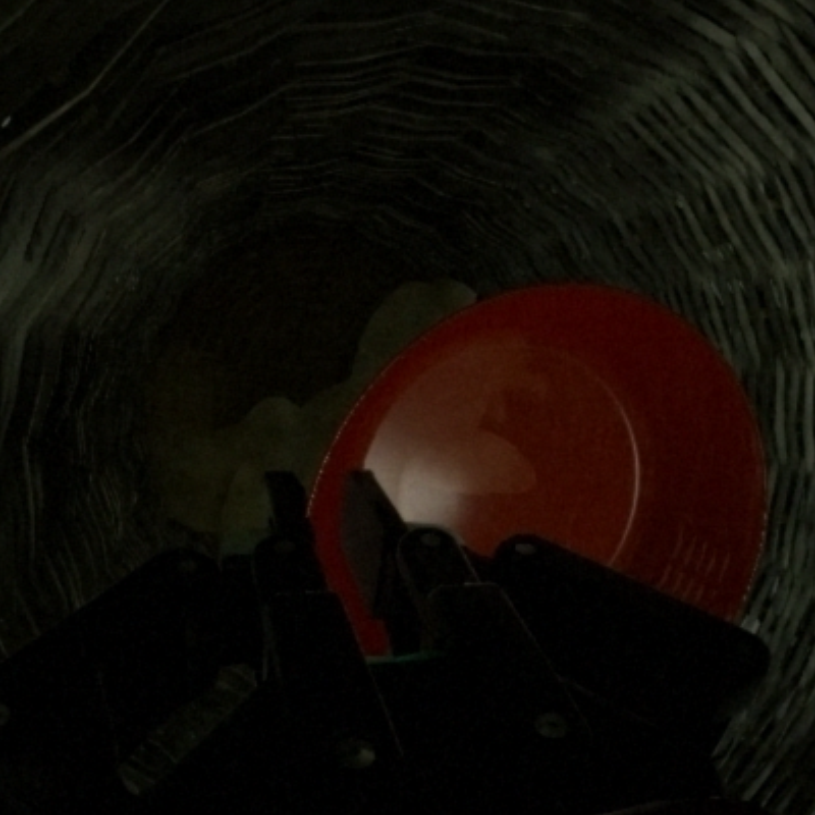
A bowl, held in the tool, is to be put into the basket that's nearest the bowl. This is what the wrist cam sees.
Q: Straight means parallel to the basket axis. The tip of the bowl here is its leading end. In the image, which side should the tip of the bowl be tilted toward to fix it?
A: Left
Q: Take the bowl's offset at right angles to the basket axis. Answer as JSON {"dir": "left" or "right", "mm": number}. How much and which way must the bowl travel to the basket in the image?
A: {"dir": "left", "mm": 22.1}
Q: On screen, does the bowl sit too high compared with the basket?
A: Yes
